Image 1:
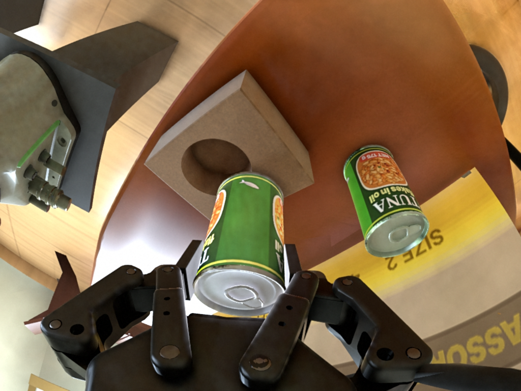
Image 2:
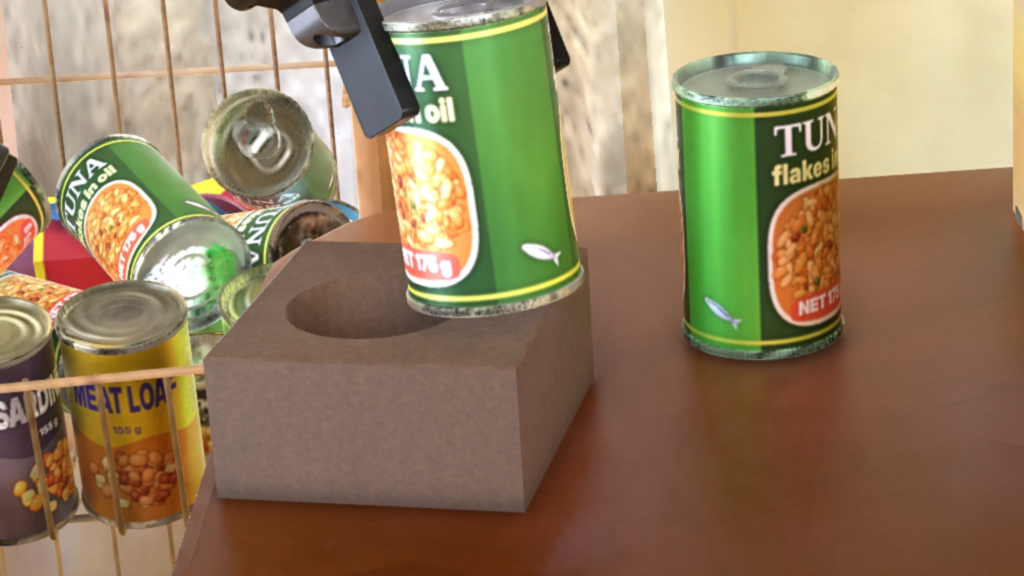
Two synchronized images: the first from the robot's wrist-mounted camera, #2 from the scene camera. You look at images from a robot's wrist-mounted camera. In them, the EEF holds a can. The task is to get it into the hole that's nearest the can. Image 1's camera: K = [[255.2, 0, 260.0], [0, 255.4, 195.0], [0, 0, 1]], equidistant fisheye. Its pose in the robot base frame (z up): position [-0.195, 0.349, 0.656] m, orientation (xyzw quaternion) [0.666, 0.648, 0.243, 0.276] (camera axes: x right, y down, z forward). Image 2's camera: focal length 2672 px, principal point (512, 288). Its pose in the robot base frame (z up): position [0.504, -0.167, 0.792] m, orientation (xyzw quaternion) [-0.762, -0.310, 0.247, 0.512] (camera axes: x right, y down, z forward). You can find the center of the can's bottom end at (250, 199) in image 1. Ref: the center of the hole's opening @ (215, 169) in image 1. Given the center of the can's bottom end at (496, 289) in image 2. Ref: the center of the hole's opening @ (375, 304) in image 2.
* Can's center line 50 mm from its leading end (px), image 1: (244, 246)
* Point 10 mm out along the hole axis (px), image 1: (213, 178)
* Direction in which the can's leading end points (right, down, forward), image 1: [0.04, -0.61, 0.79]
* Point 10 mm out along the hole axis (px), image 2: (372, 273)
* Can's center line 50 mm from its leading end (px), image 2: (473, 127)
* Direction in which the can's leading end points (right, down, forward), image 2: [0.13, 0.95, 0.28]
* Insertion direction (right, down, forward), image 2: [0.06, 0.93, 0.35]
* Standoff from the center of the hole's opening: 4.0 mm
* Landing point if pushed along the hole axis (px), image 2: (496, 302)
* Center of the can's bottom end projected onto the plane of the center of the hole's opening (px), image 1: (250, 196)
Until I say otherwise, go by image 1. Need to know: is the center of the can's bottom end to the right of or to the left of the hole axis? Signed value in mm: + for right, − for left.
30.3
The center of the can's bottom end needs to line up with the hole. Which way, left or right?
Left
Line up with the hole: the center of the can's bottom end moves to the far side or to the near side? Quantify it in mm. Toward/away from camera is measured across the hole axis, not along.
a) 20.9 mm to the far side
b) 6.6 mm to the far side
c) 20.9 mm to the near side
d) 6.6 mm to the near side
c
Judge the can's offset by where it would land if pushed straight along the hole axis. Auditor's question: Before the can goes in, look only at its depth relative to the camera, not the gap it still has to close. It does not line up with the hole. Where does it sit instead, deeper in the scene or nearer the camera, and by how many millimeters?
Deeper in the scene, 20.9 mm
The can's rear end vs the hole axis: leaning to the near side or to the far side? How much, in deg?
Near side, 6 deg
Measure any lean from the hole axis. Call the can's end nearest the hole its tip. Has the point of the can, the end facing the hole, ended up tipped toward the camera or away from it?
Away from it
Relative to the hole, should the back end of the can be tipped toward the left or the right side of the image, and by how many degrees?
Toward the right side, 2 degrees
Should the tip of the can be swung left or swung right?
It should be swung left.
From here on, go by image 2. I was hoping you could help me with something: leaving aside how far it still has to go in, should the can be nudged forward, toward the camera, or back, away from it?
back
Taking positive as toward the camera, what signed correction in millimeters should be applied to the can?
-5.2 mm
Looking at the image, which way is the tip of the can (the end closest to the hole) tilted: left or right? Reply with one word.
right
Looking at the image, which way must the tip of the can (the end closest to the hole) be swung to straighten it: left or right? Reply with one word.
left
